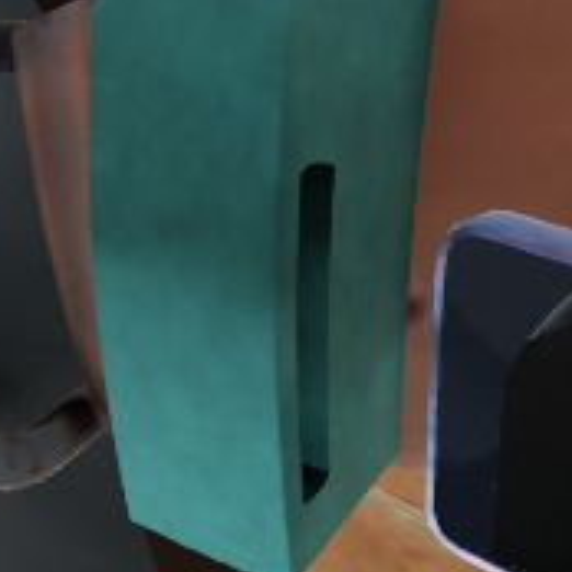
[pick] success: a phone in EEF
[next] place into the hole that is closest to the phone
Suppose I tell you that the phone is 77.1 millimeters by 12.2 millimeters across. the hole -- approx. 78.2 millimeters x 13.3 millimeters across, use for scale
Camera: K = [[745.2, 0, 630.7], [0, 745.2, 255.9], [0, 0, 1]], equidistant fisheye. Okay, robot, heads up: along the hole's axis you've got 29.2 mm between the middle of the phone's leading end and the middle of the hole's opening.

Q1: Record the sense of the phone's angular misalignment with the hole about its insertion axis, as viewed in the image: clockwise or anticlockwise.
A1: anticlockwise
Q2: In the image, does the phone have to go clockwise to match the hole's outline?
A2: Yes.
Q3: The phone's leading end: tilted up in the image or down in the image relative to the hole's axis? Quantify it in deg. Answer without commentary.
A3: 8 deg up
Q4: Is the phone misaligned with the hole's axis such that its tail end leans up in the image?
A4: no
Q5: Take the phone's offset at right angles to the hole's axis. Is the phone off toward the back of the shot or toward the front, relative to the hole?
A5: Toward the back
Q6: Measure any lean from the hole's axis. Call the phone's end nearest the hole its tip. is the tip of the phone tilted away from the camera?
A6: yes
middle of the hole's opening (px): (313, 345)
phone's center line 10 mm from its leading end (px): (482, 402)
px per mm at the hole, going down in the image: 4.7
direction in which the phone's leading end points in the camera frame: [-0.90, -0.27, 0.33]
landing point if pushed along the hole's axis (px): (317, 350)
